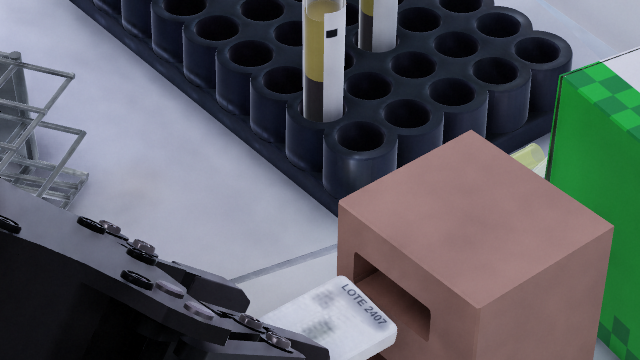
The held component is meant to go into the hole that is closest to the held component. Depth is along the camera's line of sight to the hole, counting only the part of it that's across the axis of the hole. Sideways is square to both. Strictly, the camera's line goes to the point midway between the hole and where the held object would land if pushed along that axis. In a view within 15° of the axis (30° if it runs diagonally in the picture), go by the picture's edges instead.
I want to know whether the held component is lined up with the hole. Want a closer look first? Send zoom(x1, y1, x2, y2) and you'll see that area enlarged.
zoom(280, 140, 500, 360)
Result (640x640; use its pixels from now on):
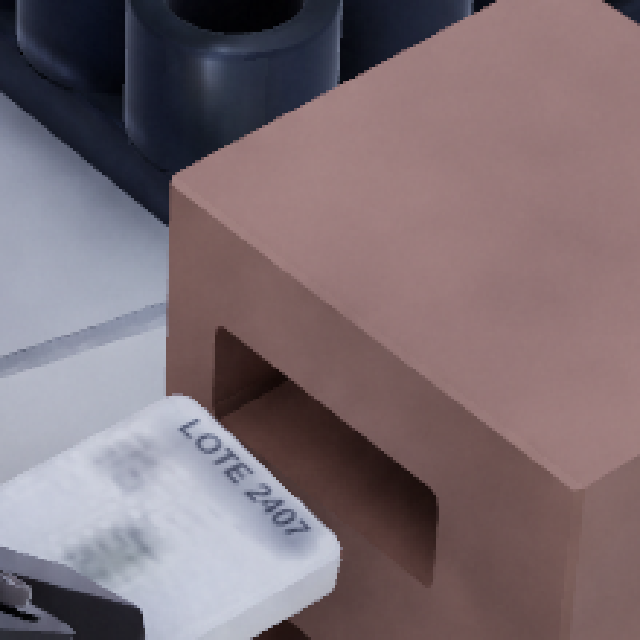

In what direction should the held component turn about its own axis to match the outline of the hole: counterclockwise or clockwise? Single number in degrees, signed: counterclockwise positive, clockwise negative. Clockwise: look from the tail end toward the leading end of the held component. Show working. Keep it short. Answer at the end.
Across its leading end, its midline runs from (179, 404) to (348, 568)
Matched to the hole, that would run from (177, 417) to (350, 555)
So it's rolled about 8° clockwise
Final answer: 8

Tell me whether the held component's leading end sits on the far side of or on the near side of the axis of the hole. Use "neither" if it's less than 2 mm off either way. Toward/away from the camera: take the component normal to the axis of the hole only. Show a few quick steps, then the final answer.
Leading end at (262, 485), hole at (323, 455)
Gap along the axis ≈ 5.8 mm
Pushed straight in, it lands at (319, 452)
Its miss has a component of 1.8 px to the far side
Scale that way ≈ 6.59 px/mm
Offset = 1.8 / 6.59 = 0.3 mm
Final answer: neither
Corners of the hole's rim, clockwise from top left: (215, 320), (439, 495), (432, 592), (212, 416)
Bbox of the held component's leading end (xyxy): [175, 384, 353, 588]
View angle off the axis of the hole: 59°
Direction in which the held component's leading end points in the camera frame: [0.76, -0.37, 0.53]
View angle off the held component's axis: 58°
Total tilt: 2°
